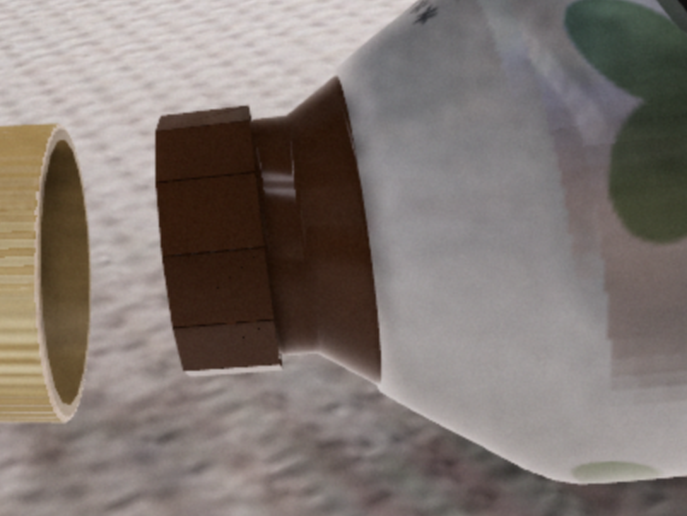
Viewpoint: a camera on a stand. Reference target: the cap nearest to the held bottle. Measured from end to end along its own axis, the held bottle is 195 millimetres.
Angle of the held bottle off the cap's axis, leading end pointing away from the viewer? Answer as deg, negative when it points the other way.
1

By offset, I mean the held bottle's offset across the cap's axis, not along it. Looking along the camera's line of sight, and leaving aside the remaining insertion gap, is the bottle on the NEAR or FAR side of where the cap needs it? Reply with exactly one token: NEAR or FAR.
NEAR

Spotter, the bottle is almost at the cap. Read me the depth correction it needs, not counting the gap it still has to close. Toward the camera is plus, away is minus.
-2.6 mm

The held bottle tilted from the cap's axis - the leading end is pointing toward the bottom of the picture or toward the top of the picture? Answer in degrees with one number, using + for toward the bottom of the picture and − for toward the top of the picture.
4

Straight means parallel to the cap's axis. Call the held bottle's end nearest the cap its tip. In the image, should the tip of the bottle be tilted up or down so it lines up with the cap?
up
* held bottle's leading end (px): (175, 244)
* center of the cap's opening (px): (67, 269)
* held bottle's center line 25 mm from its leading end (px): (380, 224)
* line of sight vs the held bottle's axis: 84°
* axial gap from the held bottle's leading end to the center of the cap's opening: 14.3 mm
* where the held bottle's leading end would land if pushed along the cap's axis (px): (63, 247)
